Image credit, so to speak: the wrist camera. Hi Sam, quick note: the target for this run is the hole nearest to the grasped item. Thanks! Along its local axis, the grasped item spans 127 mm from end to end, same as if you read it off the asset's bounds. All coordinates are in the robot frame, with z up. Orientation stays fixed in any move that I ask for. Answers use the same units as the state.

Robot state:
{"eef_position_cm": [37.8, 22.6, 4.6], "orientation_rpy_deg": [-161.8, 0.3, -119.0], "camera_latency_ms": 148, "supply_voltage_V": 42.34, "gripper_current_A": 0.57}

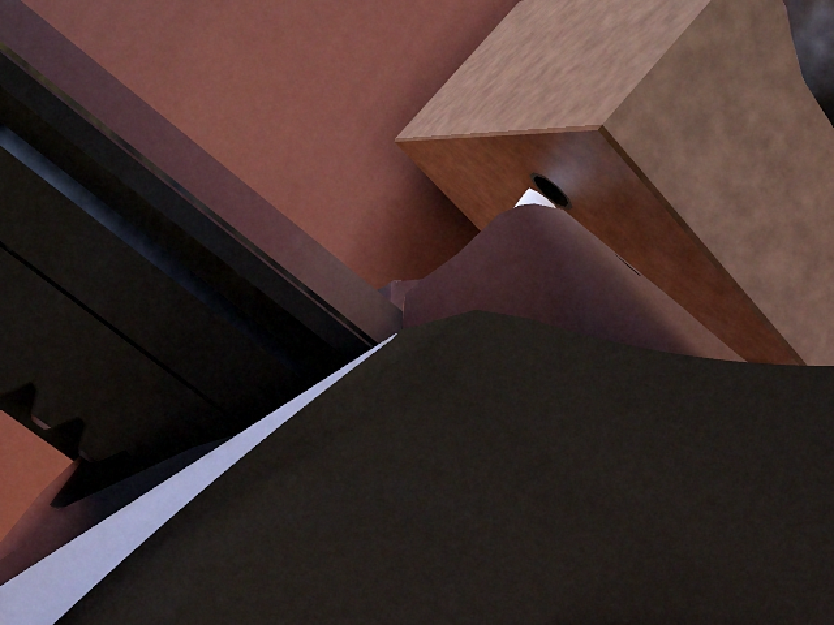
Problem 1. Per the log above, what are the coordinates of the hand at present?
[37.8, 22.6, 4.6]
